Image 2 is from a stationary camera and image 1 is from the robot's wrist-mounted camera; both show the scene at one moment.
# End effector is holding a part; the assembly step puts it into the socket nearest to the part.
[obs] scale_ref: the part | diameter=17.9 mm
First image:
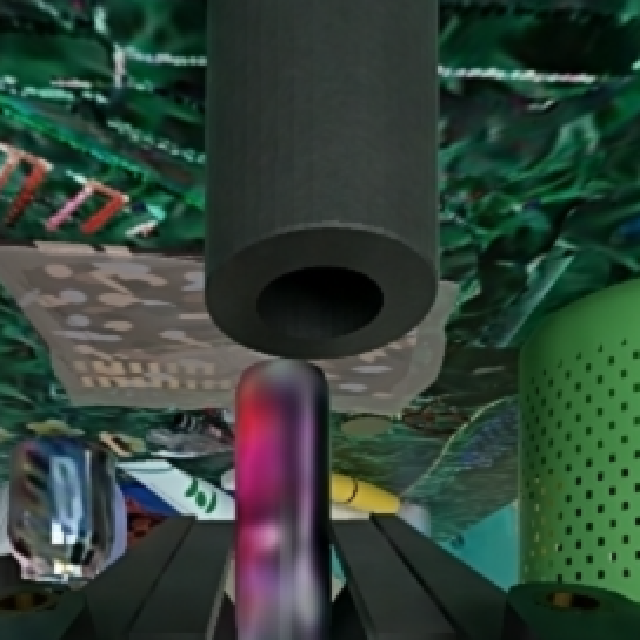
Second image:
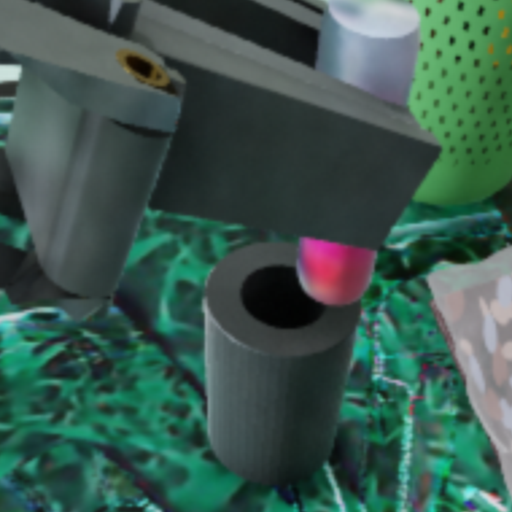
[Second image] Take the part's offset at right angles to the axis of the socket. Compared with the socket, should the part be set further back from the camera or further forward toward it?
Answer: Further back

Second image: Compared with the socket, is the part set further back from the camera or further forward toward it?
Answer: Further forward

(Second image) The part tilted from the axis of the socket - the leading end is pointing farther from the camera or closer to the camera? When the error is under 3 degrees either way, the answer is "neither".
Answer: neither

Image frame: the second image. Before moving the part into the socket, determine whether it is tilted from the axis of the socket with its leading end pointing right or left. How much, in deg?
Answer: 0 degrees
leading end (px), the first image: (282, 379)
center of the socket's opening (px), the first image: (319, 306)
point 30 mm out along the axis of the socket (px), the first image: (318, 478)
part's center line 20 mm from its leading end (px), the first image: (282, 483)
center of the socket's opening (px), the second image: (284, 296)
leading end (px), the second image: (333, 281)
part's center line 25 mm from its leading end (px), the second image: (347, 188)
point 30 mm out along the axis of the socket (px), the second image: (293, 189)
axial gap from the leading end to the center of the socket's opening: 8 mm
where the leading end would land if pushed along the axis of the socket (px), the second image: (329, 307)
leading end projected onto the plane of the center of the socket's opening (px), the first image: (282, 335)
